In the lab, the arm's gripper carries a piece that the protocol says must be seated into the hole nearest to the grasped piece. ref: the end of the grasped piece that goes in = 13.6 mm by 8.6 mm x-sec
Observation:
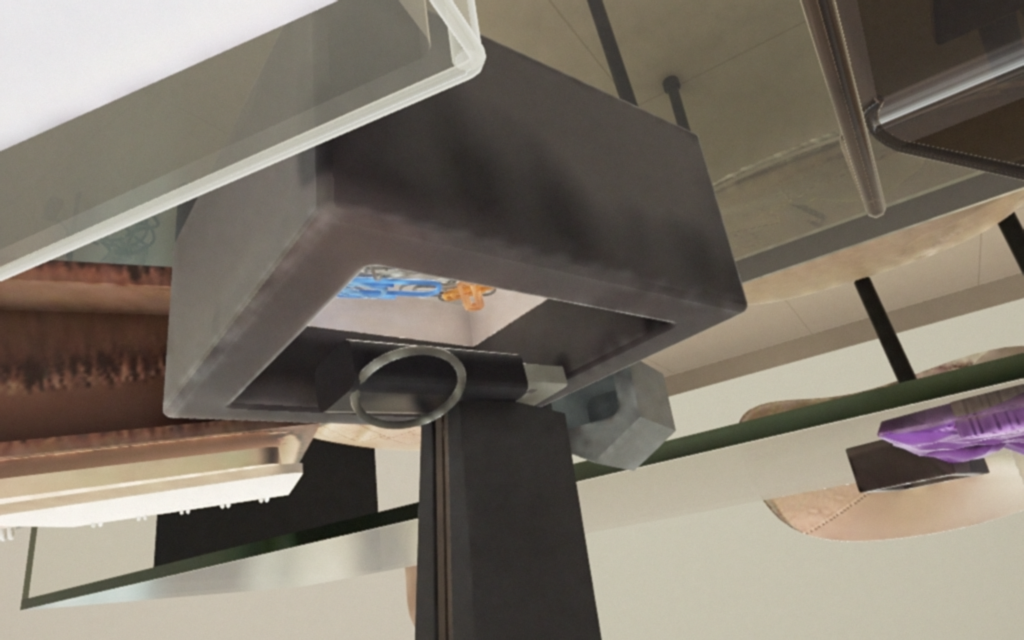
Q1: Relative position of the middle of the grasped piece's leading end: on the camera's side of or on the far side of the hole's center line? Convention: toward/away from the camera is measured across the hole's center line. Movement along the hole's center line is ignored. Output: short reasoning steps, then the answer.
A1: Leading end at (546, 386), hole at (583, 399)
Gap along the axis ≈ 22.4 mm
Pushed straight in, it lands at (592, 404)
Its miss has a component of 10.3 px towards the camera
Scale that way ≈ 3.84 px/mm
Offset = 10.3 / 3.84 = 2.7 mm
So: camera's side
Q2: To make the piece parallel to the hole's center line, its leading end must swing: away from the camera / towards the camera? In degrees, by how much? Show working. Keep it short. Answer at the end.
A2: If it were straight, the piece would be seen about 31° from end-on
It's seen about 47° from end-on
Its back end leans 47 - 31 = 16° away from the camera, so its leading end points towards the camera
So: away, 16 degrees
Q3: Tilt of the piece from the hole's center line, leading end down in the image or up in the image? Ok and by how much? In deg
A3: up, 13 degrees
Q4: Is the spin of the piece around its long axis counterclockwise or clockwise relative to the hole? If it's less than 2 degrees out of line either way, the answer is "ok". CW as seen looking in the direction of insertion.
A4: counterclockwise
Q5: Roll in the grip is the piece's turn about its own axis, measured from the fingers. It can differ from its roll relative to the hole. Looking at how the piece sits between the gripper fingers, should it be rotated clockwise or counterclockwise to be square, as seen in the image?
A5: Clockwise
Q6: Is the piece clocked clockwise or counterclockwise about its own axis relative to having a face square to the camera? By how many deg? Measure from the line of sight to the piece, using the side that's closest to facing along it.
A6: counterclockwise, 25 degrees
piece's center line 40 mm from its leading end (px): (372, 378)
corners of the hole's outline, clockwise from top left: (548, 384), (611, 365), (620, 415), (555, 431)
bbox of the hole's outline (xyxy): [548, 365, 620, 431]
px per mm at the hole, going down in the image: 4.3
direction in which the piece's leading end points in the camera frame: [0.76, 0.10, 0.64]
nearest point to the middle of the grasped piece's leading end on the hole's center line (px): (536, 381)
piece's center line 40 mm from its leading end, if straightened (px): (424, 341)
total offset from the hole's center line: 2.7 mm
